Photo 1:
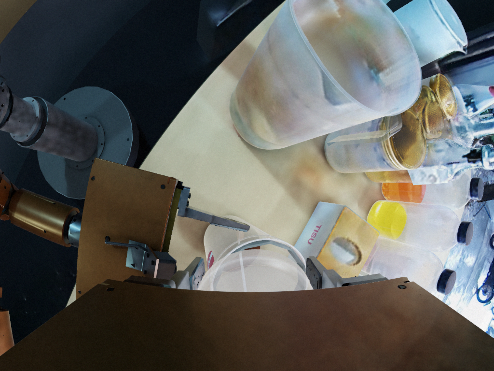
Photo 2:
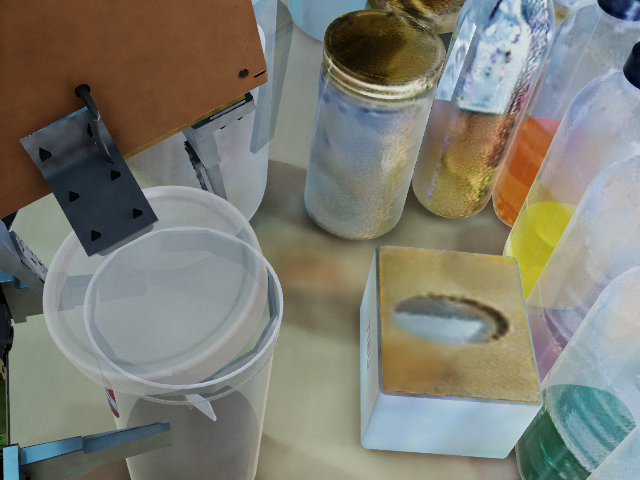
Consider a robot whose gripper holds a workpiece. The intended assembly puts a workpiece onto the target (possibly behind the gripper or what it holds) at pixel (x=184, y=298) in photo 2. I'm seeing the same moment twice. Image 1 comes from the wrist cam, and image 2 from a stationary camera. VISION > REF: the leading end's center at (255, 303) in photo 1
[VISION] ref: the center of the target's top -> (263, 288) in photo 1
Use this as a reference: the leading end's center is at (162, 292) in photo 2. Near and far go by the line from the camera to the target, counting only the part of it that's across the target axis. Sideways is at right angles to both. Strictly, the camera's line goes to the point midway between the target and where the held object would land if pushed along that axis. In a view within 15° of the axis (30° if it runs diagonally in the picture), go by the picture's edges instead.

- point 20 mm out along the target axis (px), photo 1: (270, 298)
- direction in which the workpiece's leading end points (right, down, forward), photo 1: [0.01, -0.02, 1.00]
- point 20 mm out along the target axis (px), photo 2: (183, 273)
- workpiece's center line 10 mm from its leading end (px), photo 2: (155, 282)
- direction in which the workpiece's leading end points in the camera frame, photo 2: [0.11, 0.54, 0.84]
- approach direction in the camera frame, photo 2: [-0.10, 0.64, 0.76]
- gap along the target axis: 18 mm
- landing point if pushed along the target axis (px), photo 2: (164, 314)
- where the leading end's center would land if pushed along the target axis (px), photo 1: (250, 294)
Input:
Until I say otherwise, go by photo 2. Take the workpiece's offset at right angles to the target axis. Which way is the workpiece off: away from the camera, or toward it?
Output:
toward
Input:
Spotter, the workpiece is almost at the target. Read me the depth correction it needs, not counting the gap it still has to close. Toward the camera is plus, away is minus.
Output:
-8 mm
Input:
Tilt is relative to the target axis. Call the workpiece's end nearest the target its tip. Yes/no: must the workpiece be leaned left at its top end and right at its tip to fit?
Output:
no
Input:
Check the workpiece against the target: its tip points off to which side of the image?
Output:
Right
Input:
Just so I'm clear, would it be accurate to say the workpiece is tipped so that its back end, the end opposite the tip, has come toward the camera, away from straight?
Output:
Yes
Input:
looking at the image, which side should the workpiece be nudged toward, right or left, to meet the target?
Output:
right
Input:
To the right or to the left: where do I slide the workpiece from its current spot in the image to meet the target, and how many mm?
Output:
To the right, 10 mm
